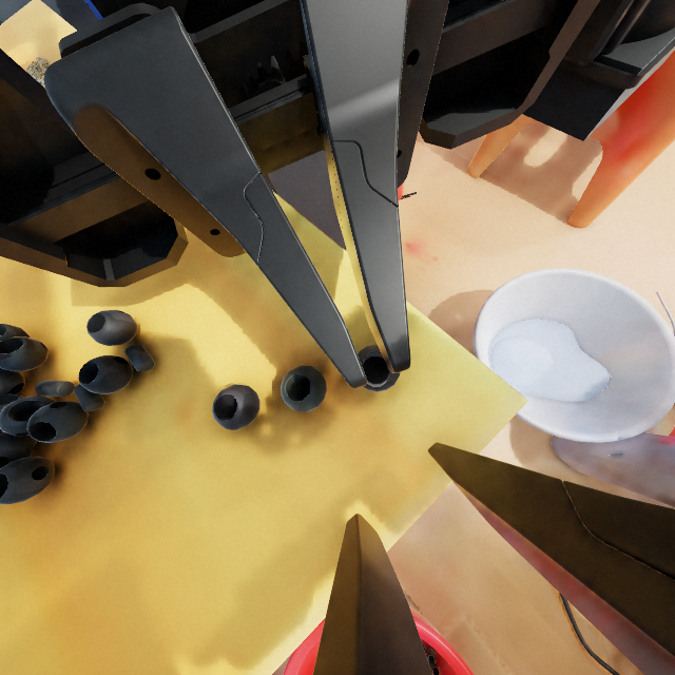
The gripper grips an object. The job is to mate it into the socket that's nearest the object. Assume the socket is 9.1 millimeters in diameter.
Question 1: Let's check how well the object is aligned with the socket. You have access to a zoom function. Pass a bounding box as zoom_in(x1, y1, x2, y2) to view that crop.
zoom_in(310, 320, 420, 430)
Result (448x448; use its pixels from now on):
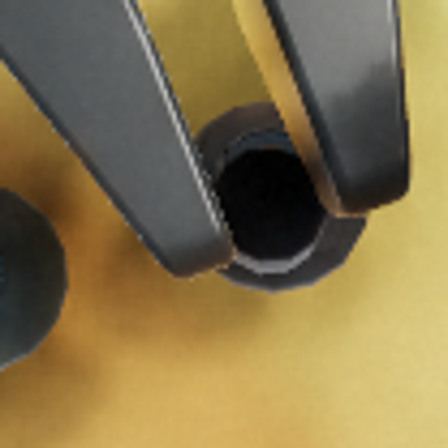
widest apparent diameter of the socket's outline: 108 px
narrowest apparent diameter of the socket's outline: 103 px
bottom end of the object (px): (267, 223)
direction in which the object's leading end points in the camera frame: [0.15, 0.26, 0.95]

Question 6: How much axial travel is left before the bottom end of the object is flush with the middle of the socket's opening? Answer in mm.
Unclear from nearly end-on: about 5 to 16 mm. A look from the side would help.
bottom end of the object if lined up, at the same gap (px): (270, 170)
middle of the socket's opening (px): (270, 184)
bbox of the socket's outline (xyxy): [217, 133, 324, 237]

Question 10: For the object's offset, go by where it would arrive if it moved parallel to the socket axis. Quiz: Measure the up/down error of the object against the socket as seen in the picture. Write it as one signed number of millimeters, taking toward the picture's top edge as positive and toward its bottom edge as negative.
-4.1 mm

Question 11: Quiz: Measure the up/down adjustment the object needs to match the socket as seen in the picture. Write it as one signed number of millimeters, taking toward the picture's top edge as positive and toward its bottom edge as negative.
+4.1 mm
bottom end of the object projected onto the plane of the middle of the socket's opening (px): (267, 232)
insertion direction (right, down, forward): [0.16, 0.25, 0.96]
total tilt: 1 degree
